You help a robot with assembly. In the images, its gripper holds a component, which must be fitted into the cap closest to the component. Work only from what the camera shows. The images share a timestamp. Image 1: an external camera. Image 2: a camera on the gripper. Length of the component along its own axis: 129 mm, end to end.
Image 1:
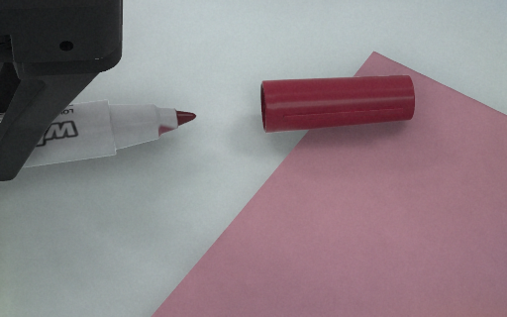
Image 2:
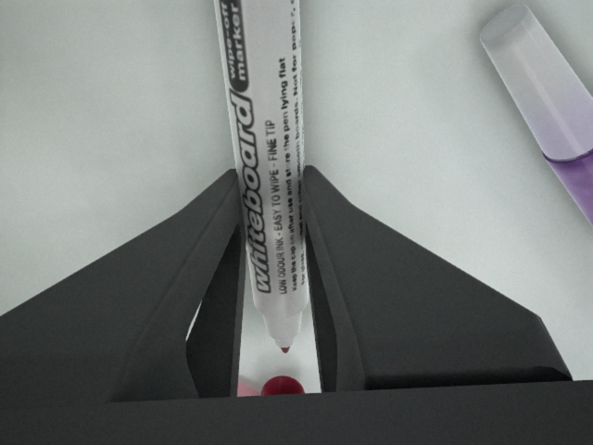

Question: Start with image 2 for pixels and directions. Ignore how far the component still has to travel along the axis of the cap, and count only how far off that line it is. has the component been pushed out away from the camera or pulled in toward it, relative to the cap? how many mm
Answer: pushed out away from the camera, 2 mm
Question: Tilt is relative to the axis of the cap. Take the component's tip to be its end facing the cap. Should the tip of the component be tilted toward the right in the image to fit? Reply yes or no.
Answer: no
